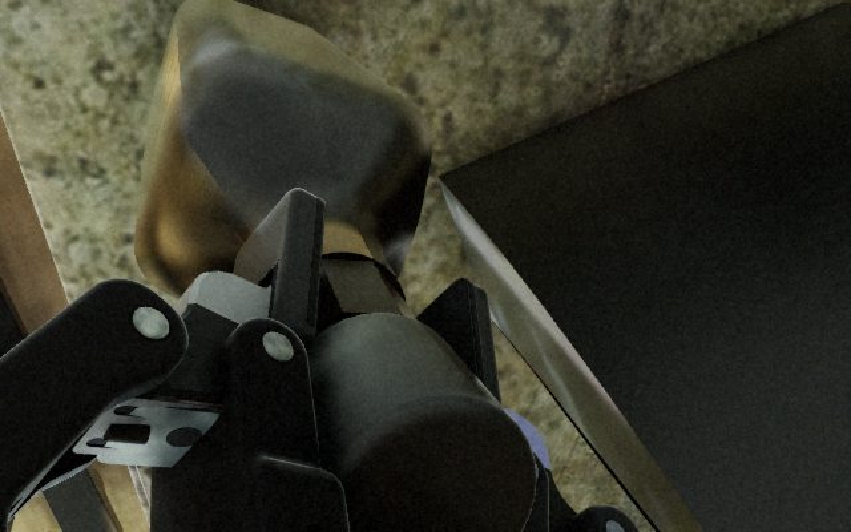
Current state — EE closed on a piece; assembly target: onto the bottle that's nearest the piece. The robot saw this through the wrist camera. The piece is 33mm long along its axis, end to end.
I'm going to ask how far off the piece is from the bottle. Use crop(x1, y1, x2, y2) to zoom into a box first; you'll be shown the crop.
crop(220, 182, 570, 532)
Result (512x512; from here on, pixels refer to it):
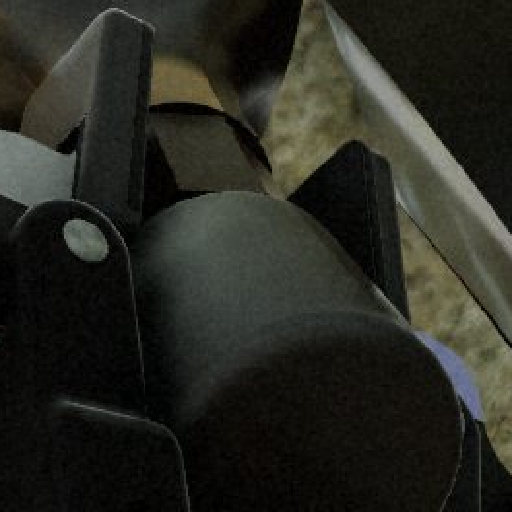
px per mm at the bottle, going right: 8.9
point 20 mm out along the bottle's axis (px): [249, 378]
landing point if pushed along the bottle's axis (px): [214, 306]
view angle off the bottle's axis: 29 degrees
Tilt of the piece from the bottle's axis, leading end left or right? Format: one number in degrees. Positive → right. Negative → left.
-4
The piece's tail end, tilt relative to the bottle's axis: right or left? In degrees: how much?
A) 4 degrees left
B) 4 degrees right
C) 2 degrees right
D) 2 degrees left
B
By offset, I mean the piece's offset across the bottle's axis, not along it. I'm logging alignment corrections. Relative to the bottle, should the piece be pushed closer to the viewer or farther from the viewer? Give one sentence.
It should be pushed closer to the viewer.
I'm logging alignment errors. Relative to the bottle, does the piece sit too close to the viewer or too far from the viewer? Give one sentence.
It sits too far from the viewer.
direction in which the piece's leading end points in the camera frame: [-0.32, -0.31, 0.89]
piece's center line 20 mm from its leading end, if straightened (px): [257, 410]
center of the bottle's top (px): [211, 287]
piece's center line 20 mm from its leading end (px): [271, 403]
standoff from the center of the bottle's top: 2 mm
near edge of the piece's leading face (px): [170, 199]
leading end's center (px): [218, 314]
